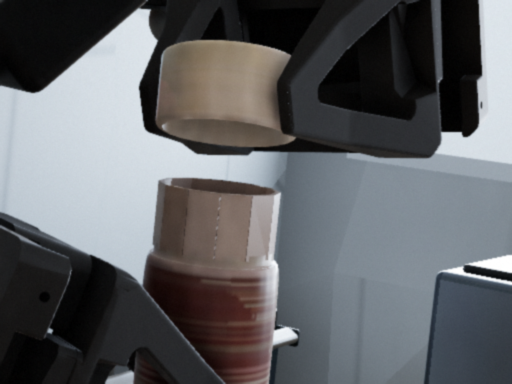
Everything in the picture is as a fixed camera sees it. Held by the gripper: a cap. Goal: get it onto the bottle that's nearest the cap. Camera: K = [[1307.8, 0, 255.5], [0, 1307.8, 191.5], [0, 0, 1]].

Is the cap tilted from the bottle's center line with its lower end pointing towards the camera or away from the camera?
Towards
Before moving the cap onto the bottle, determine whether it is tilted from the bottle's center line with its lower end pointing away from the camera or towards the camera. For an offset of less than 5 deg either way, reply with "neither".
Towards
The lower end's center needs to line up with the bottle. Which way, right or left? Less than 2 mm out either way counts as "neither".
neither
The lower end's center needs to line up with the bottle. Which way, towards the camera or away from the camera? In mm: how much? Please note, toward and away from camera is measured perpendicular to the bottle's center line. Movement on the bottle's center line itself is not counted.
Unclear from this view: somewhere between 9.0 mm towards and 2.0 mm away. A closer look or another angle would help.
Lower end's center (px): [225, 133]
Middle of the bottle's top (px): [219, 185]
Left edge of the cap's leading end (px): [154, 127]
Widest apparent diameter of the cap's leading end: 142 px
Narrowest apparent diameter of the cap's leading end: 26 px
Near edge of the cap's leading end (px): [227, 120]
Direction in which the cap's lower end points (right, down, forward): [-0.09, 0.99, -0.14]
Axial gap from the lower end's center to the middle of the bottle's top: 14.7 mm
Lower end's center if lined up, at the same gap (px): [224, 133]
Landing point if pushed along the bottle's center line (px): [221, 186]
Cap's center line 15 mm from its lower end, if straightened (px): [230, 80]
